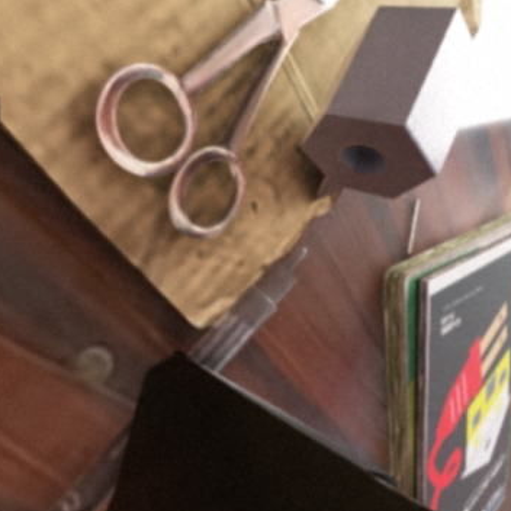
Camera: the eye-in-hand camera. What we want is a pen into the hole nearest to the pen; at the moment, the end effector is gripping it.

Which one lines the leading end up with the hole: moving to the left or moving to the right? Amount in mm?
4.0 mm right
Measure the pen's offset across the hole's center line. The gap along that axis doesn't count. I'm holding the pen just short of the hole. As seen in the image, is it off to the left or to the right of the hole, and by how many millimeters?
To the left, 4.0 mm
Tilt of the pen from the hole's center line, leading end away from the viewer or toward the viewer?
toward
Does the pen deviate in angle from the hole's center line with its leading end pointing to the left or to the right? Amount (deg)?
16° right
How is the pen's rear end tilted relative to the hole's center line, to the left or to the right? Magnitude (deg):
16° left
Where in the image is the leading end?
(304, 248)
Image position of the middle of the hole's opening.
(362, 160)
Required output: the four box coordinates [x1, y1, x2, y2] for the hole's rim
[340, 144, 387, 175]
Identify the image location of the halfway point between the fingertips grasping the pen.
(205, 366)
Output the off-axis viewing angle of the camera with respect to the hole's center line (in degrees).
57
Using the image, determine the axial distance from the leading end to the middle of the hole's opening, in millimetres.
30.4
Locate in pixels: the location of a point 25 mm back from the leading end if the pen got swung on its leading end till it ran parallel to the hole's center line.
(263, 334)
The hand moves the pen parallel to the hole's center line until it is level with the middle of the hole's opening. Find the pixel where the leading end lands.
(349, 154)
